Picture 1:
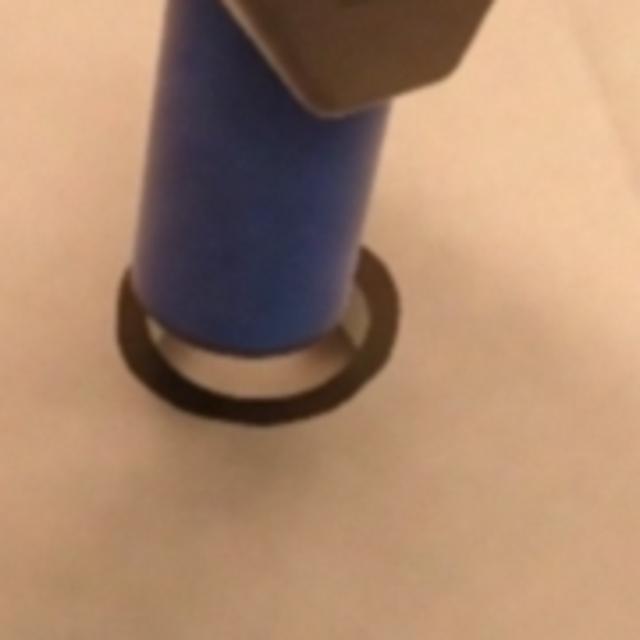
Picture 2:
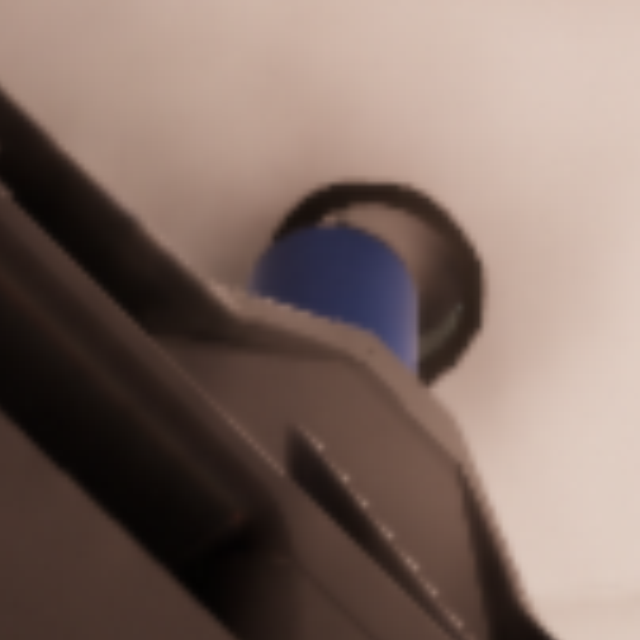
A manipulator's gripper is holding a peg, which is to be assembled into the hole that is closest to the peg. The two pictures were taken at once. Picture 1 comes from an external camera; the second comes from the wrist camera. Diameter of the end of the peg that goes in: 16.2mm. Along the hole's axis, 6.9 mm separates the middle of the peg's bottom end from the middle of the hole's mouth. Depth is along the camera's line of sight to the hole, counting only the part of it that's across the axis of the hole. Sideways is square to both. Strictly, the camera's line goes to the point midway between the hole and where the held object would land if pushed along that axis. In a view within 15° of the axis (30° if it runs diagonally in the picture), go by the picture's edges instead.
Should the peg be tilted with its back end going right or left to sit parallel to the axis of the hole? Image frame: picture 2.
left
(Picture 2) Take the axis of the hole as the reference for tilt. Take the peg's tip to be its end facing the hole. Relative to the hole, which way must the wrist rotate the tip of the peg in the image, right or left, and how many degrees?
Right, 7.7 degrees
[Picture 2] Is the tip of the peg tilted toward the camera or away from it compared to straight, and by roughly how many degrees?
Toward the camera, 4.2°
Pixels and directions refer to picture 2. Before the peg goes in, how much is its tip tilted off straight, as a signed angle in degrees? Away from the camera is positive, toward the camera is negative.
-4.2°
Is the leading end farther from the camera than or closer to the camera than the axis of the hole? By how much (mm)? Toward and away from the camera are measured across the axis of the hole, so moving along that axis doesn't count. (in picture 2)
closer, 0.3 mm
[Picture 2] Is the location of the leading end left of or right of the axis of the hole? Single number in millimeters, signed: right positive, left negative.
-3.5
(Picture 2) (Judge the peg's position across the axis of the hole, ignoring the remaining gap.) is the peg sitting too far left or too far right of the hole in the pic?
too far left
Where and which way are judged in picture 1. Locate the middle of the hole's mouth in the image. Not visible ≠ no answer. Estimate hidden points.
(258, 310)
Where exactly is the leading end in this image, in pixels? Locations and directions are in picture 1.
(239, 284)
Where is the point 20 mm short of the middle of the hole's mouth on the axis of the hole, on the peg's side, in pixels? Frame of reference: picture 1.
(263, 129)
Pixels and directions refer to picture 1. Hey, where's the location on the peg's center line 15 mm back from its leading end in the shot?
(266, 130)
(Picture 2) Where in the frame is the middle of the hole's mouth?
(374, 289)
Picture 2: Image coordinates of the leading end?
(331, 299)
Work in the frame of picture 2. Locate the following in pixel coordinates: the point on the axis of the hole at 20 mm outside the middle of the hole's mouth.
(343, 373)
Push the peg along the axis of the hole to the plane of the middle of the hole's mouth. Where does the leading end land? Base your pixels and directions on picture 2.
(342, 273)
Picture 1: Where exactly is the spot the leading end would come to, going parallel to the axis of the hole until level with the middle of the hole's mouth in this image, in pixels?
(238, 342)
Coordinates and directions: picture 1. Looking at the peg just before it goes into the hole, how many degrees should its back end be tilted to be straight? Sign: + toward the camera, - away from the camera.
+5.9°
